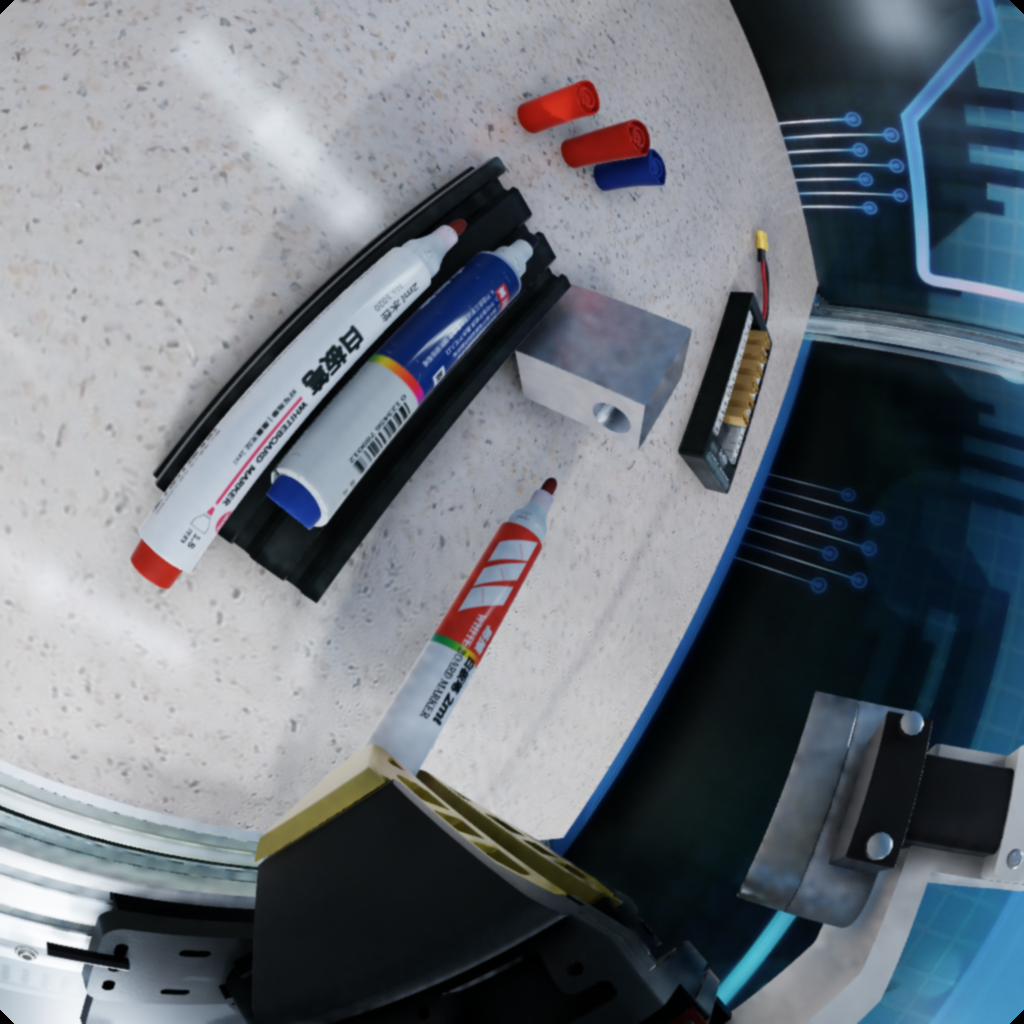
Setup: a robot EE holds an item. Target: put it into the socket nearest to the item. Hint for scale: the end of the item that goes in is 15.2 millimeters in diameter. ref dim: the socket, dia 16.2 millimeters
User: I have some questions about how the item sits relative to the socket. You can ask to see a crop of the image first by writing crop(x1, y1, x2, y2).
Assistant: crop(370, 280, 730, 640)
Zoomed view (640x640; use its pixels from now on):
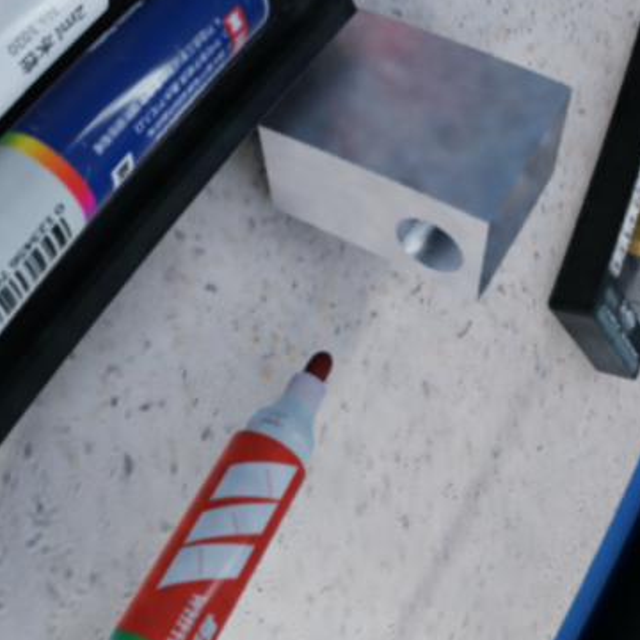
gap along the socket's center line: 33.8 mm

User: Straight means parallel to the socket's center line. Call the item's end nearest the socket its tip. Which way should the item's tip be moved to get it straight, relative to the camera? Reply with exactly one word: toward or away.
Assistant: toward

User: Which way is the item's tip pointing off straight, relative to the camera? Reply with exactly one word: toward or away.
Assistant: away
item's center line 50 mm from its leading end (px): (204, 567)
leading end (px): (326, 353)

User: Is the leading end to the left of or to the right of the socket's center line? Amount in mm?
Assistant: left, 5.0 mm

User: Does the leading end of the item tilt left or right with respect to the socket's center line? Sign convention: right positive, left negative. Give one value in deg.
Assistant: -3.9
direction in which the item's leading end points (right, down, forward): [0.45, -0.74, 0.50]
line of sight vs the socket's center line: 58.7°
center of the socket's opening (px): (429, 245)
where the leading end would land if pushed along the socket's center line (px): (411, 229)
